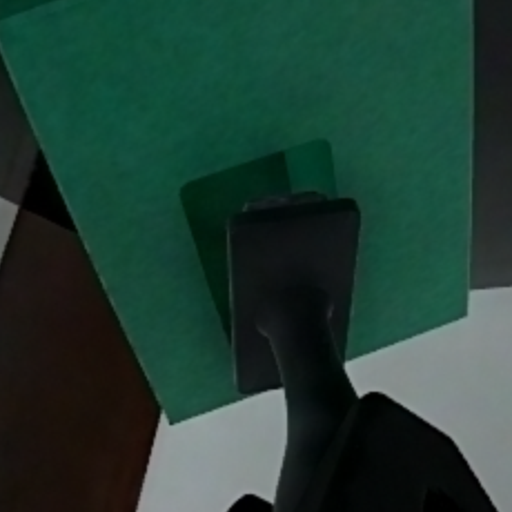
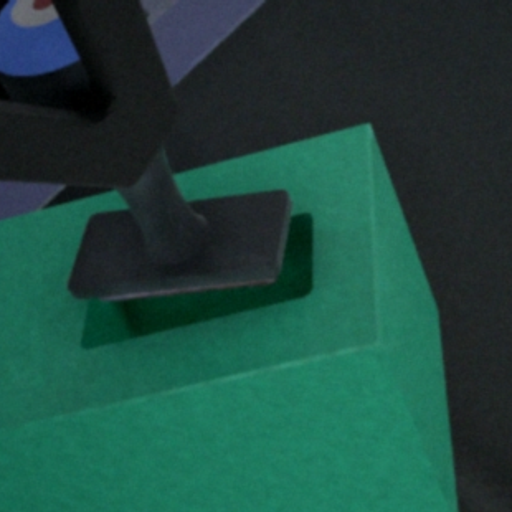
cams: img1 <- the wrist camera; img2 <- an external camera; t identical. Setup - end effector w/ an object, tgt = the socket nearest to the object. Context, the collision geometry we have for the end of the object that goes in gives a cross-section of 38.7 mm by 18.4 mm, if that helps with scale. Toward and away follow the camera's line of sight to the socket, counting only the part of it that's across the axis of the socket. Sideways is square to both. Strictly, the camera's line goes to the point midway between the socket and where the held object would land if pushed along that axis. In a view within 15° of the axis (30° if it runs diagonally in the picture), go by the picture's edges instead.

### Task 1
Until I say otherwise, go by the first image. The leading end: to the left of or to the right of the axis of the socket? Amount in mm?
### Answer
0 mm
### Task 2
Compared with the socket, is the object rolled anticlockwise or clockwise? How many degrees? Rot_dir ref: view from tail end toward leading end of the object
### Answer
clockwise, 9°
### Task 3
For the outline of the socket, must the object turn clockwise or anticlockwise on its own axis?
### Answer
anticlockwise
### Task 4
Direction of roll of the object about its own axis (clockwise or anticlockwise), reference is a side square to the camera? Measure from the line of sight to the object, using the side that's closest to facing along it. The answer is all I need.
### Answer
clockwise
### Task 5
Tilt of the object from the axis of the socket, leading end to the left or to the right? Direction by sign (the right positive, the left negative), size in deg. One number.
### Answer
6
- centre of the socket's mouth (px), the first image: (276, 262)
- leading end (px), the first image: (281, 273)
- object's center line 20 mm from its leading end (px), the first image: (312, 373)
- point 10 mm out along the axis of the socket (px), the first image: (297, 307)
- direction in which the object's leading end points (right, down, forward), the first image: [-0.23, -0.73, 0.65]
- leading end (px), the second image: (194, 270)
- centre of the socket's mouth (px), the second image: (198, 279)
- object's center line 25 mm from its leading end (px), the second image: (139, 171)
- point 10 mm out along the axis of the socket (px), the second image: (177, 238)
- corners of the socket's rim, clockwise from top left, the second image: (95, 265), (313, 210), (312, 295), (79, 351)
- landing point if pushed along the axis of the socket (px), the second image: (199, 279)
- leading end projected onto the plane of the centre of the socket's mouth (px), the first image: (277, 263)
